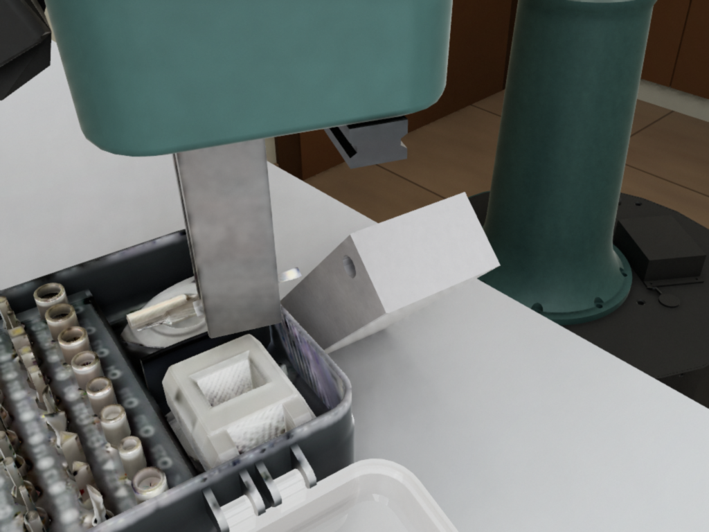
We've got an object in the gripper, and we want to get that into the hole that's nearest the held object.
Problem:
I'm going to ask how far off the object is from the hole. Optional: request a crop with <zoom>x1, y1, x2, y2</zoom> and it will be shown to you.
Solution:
<zoom>240, 220, 360, 340</zoom>
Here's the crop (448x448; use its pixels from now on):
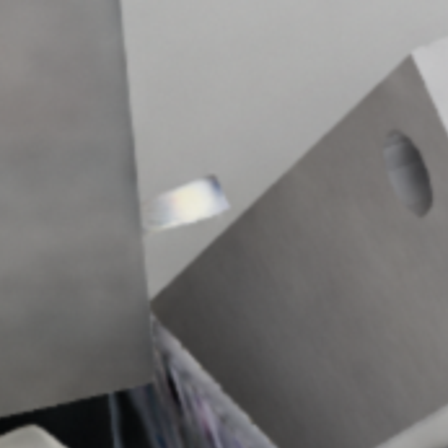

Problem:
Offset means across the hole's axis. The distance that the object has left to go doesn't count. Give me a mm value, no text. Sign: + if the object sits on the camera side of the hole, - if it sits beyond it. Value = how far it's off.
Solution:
-1

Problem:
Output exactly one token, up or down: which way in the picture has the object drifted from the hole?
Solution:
up

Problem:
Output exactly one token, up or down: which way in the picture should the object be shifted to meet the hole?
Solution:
down

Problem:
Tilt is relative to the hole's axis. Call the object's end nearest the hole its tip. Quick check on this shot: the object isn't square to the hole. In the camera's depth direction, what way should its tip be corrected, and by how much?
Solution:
Away from the camera, 18.7°

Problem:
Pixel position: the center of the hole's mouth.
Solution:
(407, 173)

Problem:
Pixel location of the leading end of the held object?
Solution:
(221, 189)

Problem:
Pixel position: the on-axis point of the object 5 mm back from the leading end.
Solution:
(151, 216)

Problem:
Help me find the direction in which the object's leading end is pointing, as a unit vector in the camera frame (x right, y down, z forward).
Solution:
[0.93, -0.36, 0.11]

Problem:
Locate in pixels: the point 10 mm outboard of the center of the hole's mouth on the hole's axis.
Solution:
(281, 221)

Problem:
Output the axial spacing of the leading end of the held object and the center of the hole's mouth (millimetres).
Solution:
13 mm

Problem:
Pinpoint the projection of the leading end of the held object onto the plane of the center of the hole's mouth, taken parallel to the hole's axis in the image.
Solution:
(384, 128)

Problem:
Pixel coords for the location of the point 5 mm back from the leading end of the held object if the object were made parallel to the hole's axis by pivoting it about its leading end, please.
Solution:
(155, 214)

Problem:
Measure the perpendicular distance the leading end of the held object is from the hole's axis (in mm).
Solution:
4 mm
